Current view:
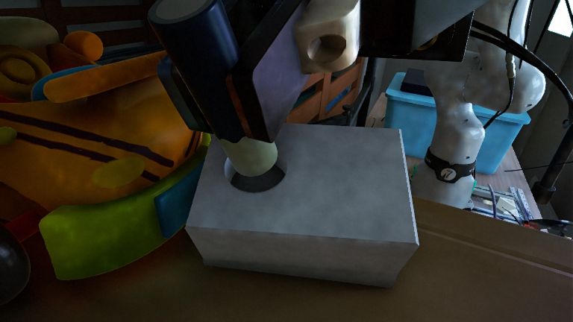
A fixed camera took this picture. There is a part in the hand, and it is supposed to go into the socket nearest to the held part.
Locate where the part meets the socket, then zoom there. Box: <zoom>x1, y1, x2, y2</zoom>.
<zoom>150, 0, 370, 220</zoom>
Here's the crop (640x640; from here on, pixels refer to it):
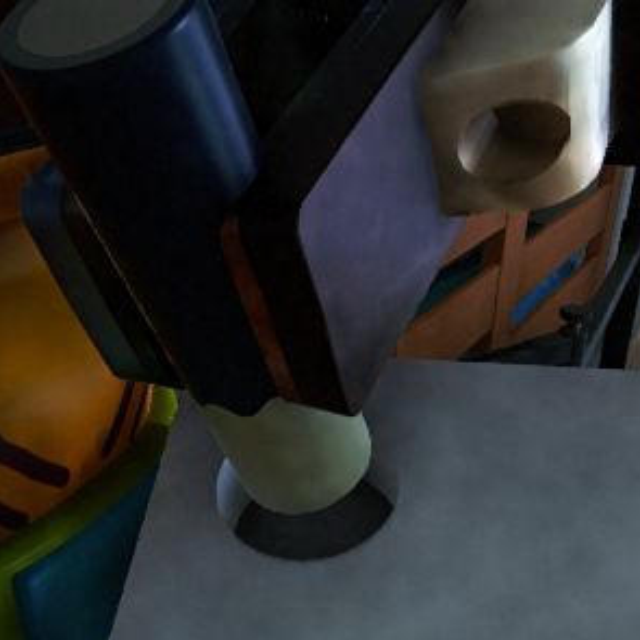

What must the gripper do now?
Tilt the part's back end 10.5° to the right, pivoting on its leading end. Then guide it straight in.
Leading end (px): [309, 465]
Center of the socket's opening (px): [308, 482]
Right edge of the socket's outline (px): [398, 467]
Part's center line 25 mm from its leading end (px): [228, 295]
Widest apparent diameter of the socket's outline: 184 px
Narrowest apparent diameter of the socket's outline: 147 px
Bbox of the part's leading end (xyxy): [247, 414, 373, 521]
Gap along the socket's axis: 2.2 mm
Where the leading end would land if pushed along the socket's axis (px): [311, 477]
